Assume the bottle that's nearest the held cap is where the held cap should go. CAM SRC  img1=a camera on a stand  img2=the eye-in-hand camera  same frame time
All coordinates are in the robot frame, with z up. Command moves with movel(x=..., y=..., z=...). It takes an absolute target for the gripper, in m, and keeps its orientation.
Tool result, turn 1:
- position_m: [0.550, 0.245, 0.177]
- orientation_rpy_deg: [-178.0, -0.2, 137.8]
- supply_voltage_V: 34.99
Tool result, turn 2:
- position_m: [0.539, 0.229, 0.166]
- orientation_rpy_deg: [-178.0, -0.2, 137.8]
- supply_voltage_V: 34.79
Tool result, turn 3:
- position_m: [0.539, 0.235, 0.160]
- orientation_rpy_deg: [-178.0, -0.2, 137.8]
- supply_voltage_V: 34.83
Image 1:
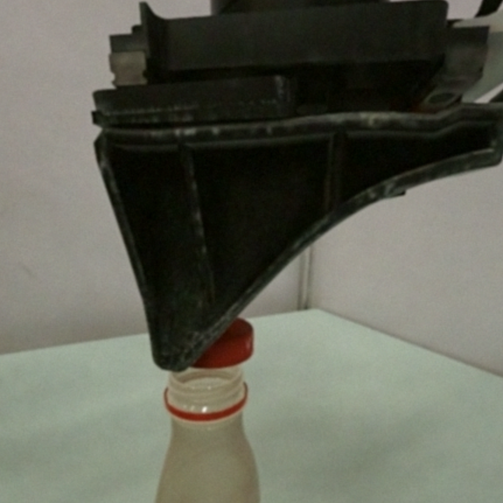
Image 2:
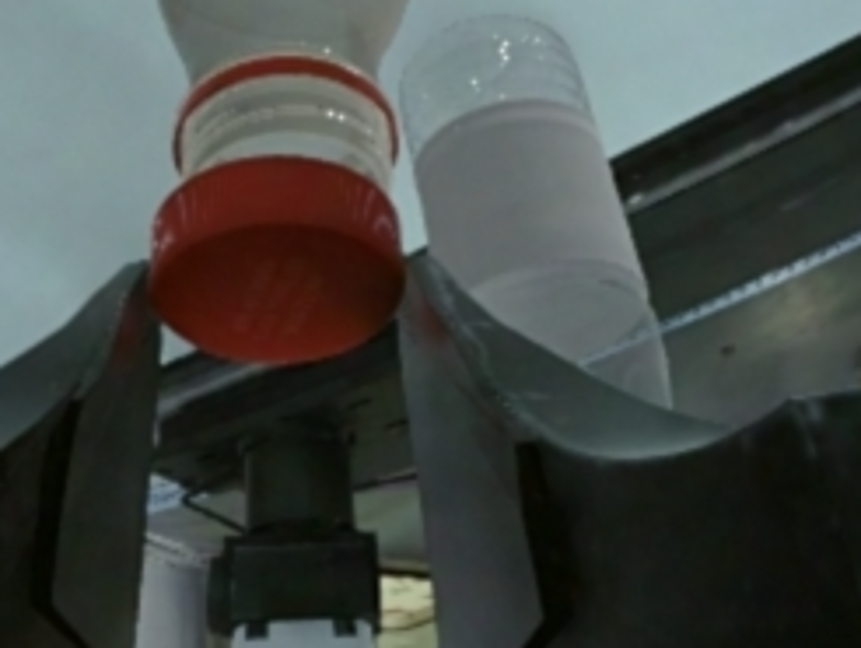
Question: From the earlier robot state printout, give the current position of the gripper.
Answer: [0.539, 0.235, 0.160]

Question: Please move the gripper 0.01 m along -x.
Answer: movel(x=0.529, y=0.235, z=0.160)
